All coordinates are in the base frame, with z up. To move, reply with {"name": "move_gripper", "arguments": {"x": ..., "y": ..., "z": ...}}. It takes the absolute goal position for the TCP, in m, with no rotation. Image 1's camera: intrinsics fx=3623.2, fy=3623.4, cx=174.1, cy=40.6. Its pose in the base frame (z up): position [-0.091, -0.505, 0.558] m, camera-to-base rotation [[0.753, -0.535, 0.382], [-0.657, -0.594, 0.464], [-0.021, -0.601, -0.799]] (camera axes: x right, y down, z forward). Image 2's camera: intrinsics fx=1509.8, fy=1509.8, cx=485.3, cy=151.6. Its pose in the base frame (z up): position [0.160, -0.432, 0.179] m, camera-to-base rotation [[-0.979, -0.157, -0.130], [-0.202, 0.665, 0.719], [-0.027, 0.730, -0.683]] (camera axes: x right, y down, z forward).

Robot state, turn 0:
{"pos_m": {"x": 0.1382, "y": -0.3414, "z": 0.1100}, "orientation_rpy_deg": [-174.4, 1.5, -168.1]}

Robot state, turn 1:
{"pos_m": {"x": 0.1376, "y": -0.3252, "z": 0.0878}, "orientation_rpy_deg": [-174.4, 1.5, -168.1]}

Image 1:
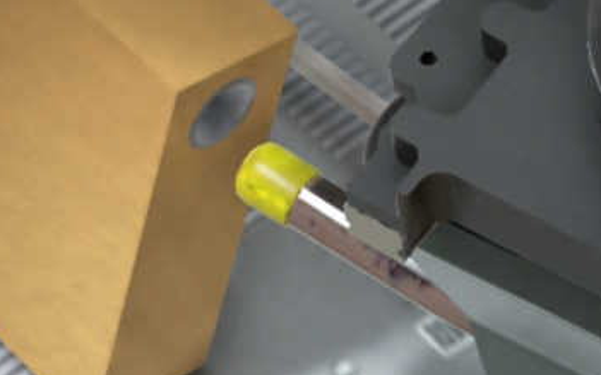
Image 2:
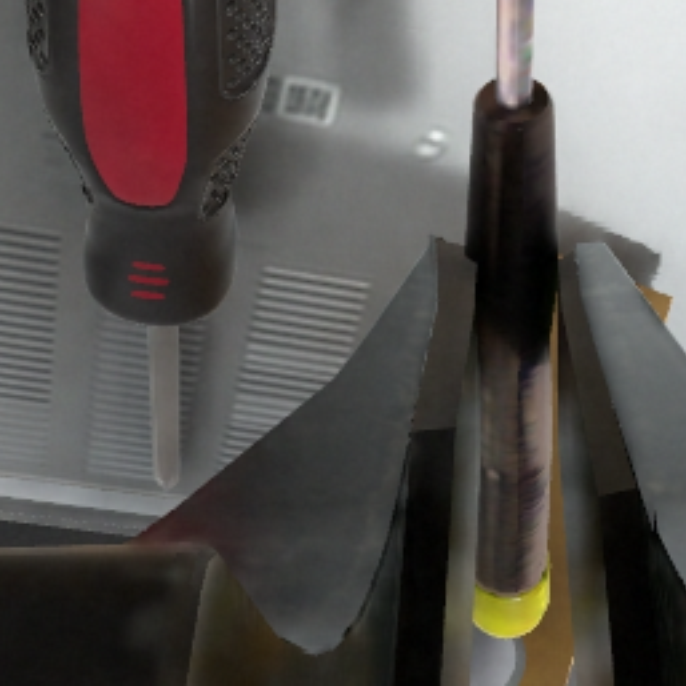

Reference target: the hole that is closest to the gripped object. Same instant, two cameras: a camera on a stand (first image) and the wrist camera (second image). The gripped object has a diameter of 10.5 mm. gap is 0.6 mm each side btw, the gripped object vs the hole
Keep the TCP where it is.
{"name": "move_gripper", "arguments": {"x": 0.1376, "y": -0.3252, "z": 0.0878}}

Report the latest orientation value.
[-174.4, 1.5, -168.1]

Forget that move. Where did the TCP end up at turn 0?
{"x": 0.1382, "y": -0.3414, "z": 0.1100}

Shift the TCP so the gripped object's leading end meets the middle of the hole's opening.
{"name": "move_gripper", "arguments": {"x": 0.1402, "y": -0.3161, "z": 0.0901}}
